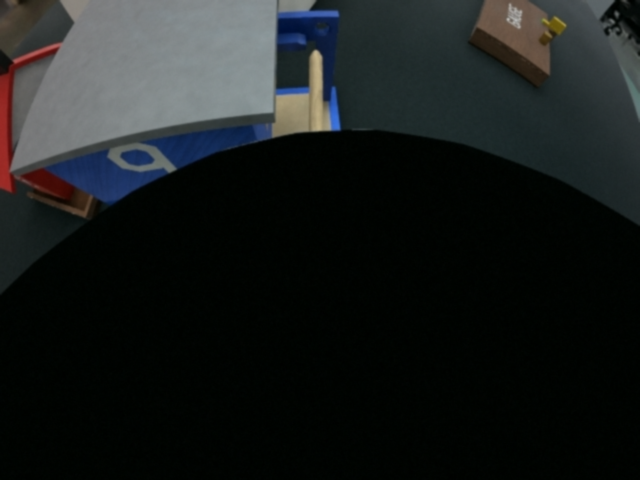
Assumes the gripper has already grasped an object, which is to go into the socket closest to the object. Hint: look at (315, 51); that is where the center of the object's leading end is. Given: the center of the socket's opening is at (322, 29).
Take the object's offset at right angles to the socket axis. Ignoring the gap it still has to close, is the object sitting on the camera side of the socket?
No
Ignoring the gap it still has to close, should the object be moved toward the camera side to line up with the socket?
Yes
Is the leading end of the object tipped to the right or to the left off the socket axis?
right
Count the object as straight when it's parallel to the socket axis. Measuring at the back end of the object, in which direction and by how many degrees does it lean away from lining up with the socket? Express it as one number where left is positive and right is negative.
+4°
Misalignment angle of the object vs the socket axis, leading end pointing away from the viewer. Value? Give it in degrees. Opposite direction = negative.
-10
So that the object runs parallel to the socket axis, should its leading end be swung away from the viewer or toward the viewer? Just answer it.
away
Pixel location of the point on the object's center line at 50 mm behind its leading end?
(315, 118)
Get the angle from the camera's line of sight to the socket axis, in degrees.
38 degrees
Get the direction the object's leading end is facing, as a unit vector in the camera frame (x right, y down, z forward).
[0.00, -1.00, 0.00]
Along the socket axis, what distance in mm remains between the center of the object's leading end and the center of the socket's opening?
21.9 mm
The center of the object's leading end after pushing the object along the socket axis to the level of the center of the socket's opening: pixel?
(314, 31)
